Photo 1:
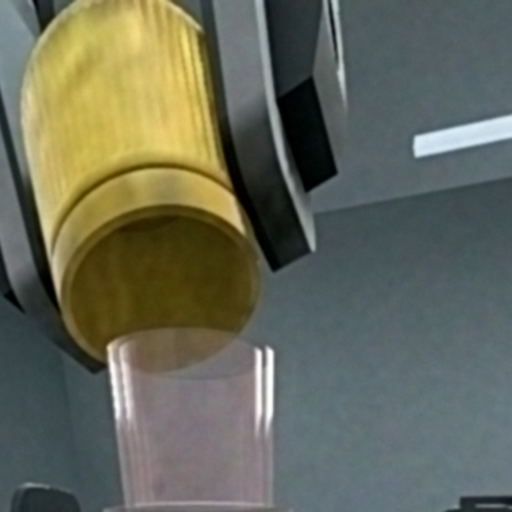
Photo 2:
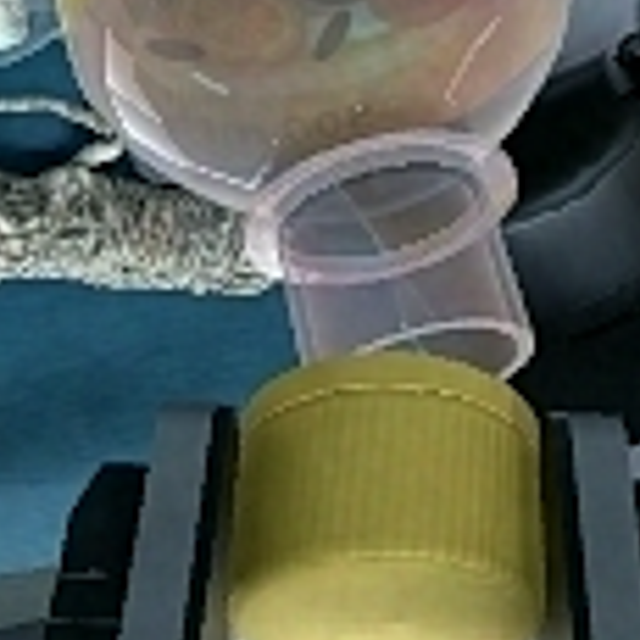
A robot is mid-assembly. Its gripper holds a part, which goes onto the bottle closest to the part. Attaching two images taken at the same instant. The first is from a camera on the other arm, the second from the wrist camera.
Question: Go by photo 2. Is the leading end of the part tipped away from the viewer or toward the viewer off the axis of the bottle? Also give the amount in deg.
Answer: away, 14 degrees

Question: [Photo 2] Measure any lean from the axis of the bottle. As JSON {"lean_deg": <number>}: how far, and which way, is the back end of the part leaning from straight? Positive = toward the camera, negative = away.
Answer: {"lean_deg": 14}

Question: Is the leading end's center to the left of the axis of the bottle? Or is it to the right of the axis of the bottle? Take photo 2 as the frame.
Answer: left

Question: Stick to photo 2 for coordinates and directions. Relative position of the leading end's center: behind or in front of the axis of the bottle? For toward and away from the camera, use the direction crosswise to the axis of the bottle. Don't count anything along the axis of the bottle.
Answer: in front

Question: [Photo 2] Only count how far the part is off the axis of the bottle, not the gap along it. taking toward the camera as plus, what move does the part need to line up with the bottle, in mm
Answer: -3.3 mm
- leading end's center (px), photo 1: (162, 304)
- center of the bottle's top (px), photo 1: (191, 356)
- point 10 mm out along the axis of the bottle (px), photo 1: (186, 259)
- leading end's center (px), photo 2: (389, 436)
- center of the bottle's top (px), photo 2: (423, 373)
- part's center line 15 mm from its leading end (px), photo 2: (385, 576)
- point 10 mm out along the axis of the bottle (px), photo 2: (447, 463)
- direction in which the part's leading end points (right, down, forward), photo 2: [0.02, -0.69, 0.72]
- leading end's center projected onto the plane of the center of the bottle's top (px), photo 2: (374, 376)
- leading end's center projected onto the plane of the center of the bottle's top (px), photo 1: (167, 364)

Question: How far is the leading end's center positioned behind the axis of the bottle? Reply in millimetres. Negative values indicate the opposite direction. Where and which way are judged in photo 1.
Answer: 4.7

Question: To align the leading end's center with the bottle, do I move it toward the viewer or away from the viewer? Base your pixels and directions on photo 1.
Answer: toward
